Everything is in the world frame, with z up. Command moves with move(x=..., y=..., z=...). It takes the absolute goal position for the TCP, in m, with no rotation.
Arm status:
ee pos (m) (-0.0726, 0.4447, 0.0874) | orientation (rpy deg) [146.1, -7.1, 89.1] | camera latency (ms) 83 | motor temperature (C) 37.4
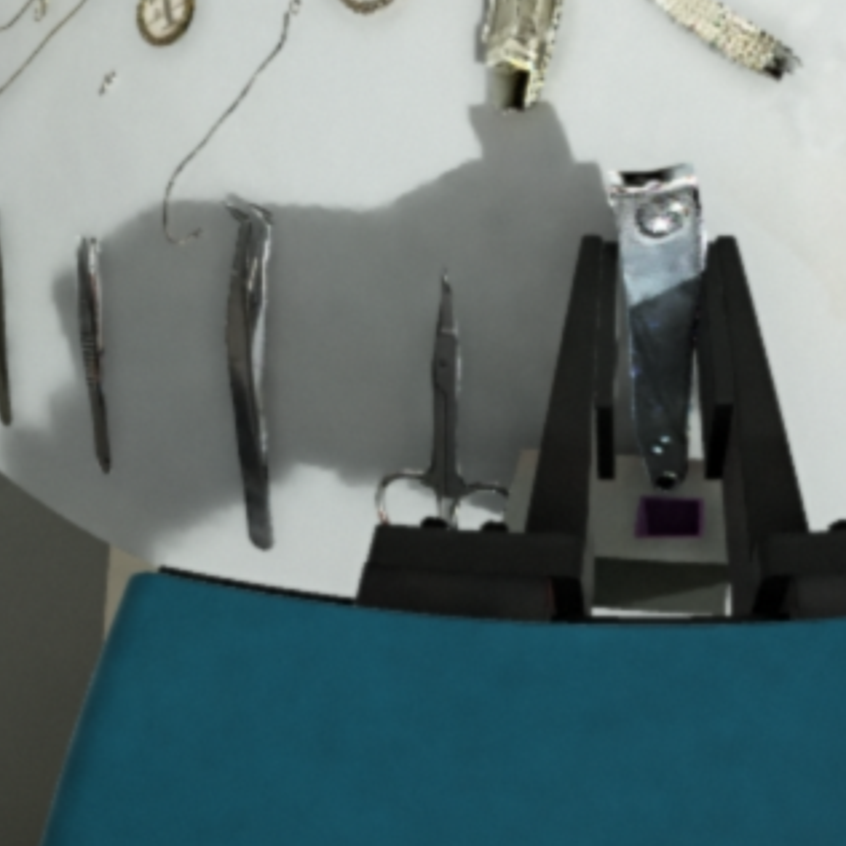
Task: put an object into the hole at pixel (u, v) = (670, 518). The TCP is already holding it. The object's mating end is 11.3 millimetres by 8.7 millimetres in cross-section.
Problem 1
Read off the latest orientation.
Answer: [146.1, -7.1, 89.1]

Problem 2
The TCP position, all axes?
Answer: (-0.0726, 0.4447, 0.0874)
